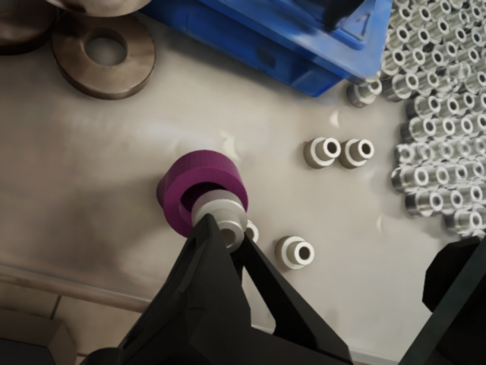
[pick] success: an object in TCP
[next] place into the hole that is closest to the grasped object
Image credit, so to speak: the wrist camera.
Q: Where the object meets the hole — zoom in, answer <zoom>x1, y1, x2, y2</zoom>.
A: <zoom>160, 150, 290, 280</zoom>
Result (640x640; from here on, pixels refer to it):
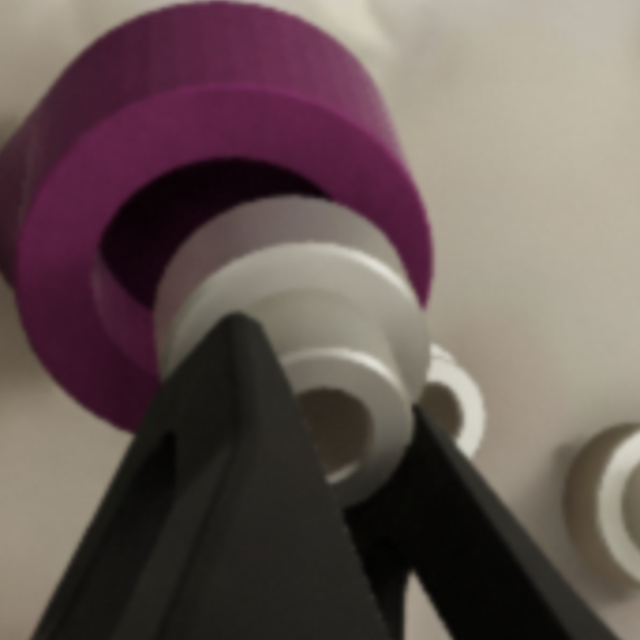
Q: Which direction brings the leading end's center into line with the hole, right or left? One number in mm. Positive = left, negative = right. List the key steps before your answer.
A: Leading end at [283, 313], hole at [228, 278]
Gap along the axis ≈ 10.7 mm
Pushed straight in, it lands at [275, 267]
Its miss has a component of 48.6 px right
Scale that way ≈ 8.38 px/mm
Offset = 48.6 / 8.38 = 5.8 mm
=> 5.8
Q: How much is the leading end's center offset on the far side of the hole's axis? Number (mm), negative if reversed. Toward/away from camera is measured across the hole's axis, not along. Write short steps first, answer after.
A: Leading end at [283, 313], hole at [228, 278]
Gap along the axis ≈ 10.7 mm
Pushed straight in, it lands at [275, 267]
Its miss has a component of 3.7 px to the near side
Scale that way ≈ 7.28 px/mm
Offset = 3.7 / 7.28 = 0.5 mm
=> -0.5
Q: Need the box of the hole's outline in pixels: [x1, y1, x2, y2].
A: [92, 157, 359, 391]
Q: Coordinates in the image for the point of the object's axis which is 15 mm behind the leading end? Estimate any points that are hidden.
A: [302, 380]
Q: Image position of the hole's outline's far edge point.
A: [244, 389]
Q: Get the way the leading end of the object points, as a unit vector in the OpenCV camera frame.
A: [-0.20, -0.39, 0.90]
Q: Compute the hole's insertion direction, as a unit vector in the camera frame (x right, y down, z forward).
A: [-0.16, -0.42, 0.89]
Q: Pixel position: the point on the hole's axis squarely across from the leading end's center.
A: [233, 324]
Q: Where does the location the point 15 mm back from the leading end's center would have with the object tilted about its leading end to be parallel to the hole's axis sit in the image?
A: [295, 384]
